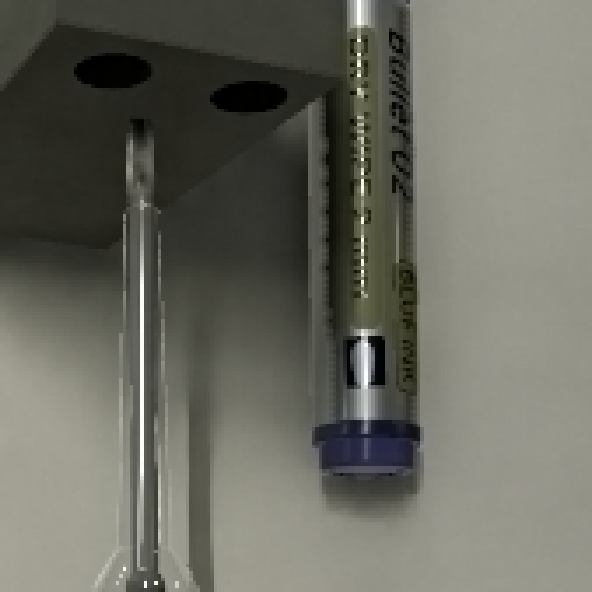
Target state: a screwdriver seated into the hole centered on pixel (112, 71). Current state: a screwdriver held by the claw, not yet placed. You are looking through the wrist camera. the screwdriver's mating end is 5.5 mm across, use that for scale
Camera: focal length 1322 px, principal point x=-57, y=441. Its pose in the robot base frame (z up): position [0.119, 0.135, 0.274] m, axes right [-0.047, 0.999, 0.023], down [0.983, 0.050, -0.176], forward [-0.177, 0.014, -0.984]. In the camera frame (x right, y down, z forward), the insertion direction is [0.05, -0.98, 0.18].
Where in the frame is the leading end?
x=140, y=119
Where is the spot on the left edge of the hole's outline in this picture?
x=73, y=72
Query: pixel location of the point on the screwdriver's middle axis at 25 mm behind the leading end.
x=142, y=286
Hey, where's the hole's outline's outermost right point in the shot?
x=152, y=71
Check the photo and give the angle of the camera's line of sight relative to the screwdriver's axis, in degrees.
63
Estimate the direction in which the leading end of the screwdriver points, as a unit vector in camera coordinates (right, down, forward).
[0.03, -0.97, 0.24]
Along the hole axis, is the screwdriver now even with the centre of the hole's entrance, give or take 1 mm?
No
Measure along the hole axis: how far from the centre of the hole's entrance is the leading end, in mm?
4.1 mm
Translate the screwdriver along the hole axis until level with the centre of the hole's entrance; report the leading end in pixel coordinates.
x=140, y=92
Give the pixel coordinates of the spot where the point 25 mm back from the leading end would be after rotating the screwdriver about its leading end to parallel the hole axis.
x=136, y=290
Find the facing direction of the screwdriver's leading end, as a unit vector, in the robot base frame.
[-1.00, -0.02, -0.06]
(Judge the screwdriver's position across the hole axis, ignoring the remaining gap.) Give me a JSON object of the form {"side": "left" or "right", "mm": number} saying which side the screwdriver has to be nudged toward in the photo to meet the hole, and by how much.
{"side": "left", "mm": 3.9}
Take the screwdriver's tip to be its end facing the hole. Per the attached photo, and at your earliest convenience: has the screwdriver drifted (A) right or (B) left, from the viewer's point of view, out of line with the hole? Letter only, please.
A
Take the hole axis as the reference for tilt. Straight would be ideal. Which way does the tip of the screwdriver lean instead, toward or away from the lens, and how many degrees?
Away from the lens, 3°
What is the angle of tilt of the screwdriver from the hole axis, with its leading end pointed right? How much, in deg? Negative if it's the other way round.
-2
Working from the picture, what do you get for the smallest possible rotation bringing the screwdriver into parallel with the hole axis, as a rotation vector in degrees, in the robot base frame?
[0, 4, -1]
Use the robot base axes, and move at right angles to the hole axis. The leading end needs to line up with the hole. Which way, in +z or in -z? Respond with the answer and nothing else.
+z
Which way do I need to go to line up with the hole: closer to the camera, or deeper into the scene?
Closer to the camera.
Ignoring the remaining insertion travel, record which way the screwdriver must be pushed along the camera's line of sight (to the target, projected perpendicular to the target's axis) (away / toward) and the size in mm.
Toward, 6.6 mm
